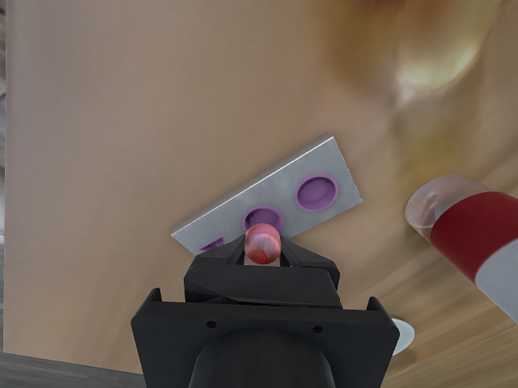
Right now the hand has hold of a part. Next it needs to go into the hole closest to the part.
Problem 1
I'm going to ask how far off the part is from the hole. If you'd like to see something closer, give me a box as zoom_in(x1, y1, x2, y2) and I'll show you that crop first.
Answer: zoom_in(220, 180, 320, 280)
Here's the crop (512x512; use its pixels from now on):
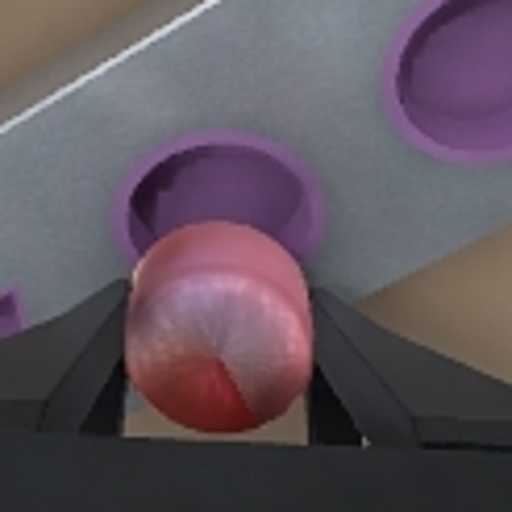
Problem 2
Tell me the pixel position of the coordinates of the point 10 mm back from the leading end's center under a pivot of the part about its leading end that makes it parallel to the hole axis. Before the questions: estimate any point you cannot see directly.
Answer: (222, 345)
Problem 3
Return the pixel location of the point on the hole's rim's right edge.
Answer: (313, 211)
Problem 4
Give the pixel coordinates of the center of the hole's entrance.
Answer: (219, 220)
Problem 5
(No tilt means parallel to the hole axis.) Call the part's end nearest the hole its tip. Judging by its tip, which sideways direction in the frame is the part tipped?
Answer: Right
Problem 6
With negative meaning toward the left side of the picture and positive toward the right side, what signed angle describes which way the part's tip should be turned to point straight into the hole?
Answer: -3°
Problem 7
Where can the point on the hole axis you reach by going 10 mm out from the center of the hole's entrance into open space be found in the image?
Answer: (223, 257)
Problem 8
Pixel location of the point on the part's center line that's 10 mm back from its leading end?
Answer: (218, 334)
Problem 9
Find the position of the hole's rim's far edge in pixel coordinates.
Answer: (225, 290)
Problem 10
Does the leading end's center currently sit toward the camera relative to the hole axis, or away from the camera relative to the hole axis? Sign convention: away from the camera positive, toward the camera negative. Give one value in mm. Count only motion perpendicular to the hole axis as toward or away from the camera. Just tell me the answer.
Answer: 13.4
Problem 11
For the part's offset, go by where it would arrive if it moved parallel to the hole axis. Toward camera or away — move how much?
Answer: 13.4 mm toward the camera.
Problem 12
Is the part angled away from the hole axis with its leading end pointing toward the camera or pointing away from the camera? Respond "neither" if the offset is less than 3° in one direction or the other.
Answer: Away
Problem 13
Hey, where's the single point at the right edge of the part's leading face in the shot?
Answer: (310, 298)
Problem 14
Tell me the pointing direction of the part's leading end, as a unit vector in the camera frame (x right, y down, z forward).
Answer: [0.03, -0.30, 0.95]
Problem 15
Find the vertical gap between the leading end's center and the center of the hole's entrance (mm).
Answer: 6.9
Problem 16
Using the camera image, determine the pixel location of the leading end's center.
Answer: (219, 303)
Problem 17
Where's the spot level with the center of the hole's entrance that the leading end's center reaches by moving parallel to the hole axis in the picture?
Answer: (216, 277)
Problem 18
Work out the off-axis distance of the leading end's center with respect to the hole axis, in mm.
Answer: 13.4
